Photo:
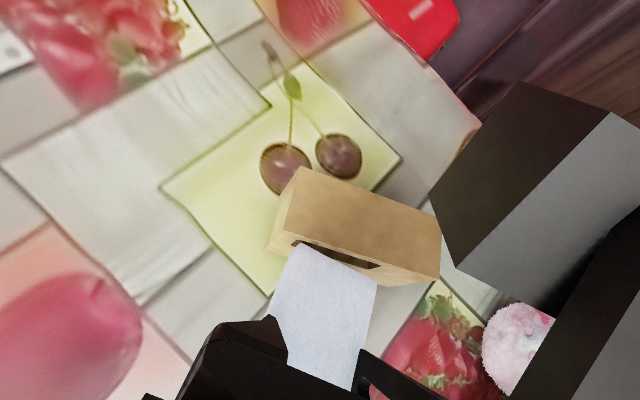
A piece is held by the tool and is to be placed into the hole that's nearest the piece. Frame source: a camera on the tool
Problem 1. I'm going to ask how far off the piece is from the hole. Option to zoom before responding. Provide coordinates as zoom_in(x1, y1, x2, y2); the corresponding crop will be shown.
zoom_in(260, 220, 440, 400)
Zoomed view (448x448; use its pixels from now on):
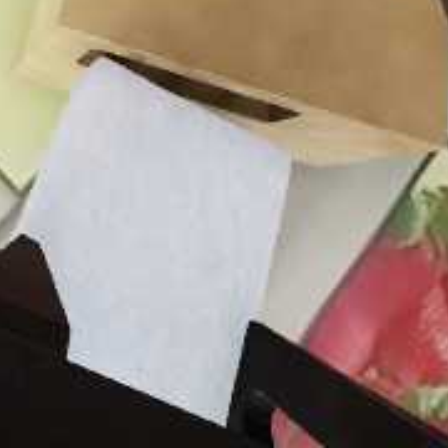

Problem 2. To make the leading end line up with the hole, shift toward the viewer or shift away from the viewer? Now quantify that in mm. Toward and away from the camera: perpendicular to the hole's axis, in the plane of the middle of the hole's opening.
Hard to tell from this view: somewhere between 8.0 mm toward and 3.0 mm away. I'd look again from closer, or from another side.

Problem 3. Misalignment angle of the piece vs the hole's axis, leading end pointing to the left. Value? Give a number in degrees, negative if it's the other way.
-5.5

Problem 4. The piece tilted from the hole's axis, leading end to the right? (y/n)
yes

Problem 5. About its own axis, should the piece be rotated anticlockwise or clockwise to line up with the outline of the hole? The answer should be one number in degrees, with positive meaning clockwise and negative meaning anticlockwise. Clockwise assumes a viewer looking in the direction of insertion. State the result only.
-1.5

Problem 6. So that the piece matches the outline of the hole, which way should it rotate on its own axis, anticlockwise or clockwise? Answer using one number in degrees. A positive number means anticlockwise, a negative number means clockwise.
+1.5

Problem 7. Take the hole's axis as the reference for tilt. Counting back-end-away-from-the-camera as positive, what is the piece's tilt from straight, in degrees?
-12.9 degrees

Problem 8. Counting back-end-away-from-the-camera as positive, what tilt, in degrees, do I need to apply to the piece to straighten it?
12.9 degrees

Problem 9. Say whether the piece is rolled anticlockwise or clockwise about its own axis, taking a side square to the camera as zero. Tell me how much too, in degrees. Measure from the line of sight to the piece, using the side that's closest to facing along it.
19.7 deg clockwise
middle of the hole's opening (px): (188, 88)
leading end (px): (185, 113)
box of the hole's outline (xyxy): [72, 47, 306, 123]
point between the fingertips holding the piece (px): (128, 307)
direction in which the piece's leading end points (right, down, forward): [0.30, -0.75, 0.58]
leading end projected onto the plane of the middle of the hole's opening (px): (190, 88)
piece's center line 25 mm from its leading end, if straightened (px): (163, 225)
